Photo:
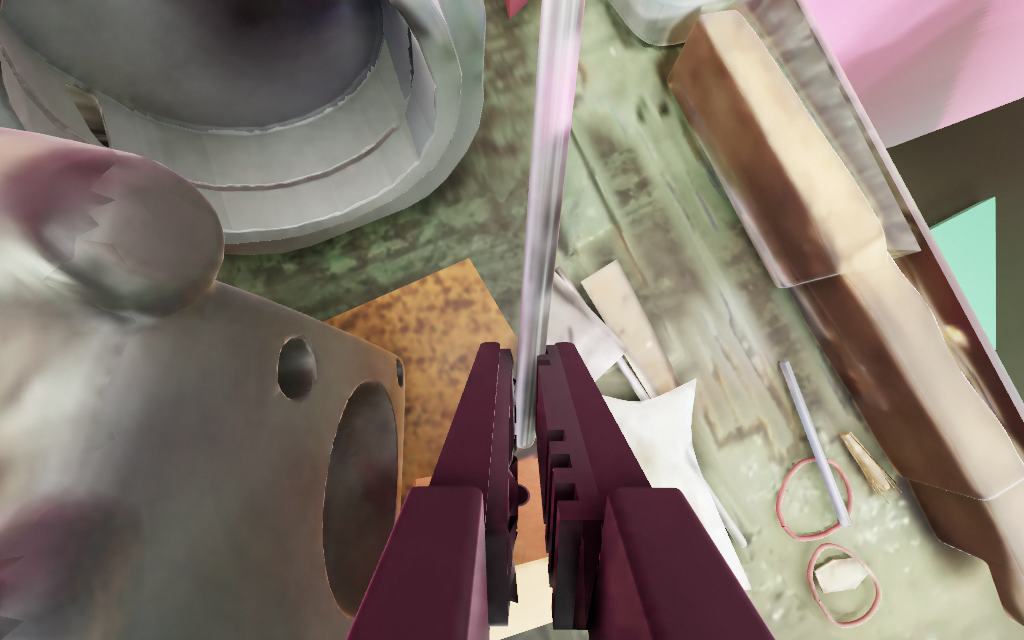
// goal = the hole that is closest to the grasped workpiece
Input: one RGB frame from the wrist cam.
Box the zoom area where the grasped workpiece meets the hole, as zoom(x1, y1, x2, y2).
zoom(370, 280, 690, 600)
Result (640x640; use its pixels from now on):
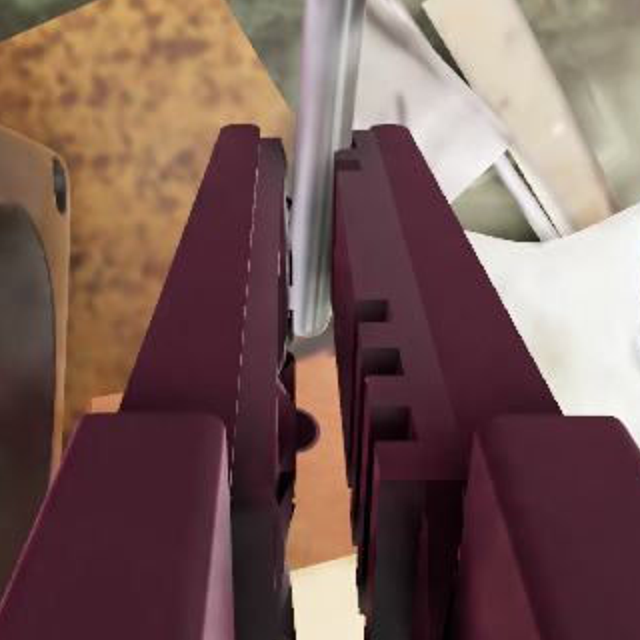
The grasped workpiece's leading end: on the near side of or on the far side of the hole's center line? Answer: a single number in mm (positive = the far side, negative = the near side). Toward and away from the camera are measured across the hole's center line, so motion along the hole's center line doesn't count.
-3
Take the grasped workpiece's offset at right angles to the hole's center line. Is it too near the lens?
Yes
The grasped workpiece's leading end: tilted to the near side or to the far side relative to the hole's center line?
far side
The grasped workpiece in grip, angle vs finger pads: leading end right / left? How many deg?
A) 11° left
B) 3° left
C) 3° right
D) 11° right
B
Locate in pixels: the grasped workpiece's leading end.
x=306, y=320
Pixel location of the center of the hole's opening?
x=291, y=429
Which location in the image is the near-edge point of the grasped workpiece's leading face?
x=304, y=339
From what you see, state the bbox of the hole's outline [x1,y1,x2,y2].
[266, 409, 316, 450]
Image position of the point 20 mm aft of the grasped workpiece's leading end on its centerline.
x=320, y=164
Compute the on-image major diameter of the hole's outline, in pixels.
50
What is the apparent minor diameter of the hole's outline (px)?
40
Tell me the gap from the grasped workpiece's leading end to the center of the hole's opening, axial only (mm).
18
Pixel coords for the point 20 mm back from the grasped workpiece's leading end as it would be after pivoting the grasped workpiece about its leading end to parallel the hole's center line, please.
x=323, y=148
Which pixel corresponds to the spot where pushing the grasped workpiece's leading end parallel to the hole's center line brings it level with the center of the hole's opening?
x=293, y=452
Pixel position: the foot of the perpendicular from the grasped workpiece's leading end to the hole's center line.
x=304, y=301
